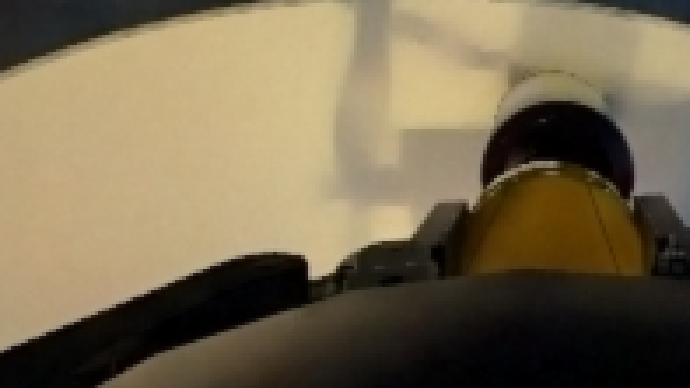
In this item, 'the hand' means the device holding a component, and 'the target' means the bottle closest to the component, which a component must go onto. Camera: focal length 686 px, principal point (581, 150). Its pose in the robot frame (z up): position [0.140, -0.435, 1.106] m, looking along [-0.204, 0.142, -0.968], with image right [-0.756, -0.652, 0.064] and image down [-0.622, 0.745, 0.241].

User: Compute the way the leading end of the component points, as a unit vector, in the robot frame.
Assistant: [-0.06, 0.06, -1.00]

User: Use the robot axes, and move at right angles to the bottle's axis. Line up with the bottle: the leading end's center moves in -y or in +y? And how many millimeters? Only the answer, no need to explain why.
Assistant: -y, 1 mm

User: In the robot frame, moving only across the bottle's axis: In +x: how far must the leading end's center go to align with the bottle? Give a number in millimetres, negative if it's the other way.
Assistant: -4

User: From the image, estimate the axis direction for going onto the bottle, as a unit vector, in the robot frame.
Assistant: [0.00, 0.00, -1.00]

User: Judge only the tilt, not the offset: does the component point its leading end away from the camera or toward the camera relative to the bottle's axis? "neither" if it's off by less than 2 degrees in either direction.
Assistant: away

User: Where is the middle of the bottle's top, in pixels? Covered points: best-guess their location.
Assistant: (561, 203)

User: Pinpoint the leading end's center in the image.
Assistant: (550, 245)

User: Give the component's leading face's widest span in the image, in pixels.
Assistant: 173 px

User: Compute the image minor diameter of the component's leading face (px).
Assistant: 165 px

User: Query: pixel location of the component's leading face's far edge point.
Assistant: (557, 326)

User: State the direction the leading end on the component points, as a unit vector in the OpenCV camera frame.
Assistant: [-0.06, -0.16, 0.99]

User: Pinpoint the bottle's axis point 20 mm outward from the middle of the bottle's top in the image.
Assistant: (564, 228)

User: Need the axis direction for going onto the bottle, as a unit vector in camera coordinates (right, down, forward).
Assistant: [-0.06, -0.24, 0.97]

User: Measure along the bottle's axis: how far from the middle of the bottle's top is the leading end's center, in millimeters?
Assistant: Unclear from this far: probably 32 to 53 mm. A closer look would settle it.

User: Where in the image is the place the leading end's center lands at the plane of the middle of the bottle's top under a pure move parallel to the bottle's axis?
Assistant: (548, 197)

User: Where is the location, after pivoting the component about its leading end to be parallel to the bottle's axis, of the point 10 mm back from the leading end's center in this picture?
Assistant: (551, 262)
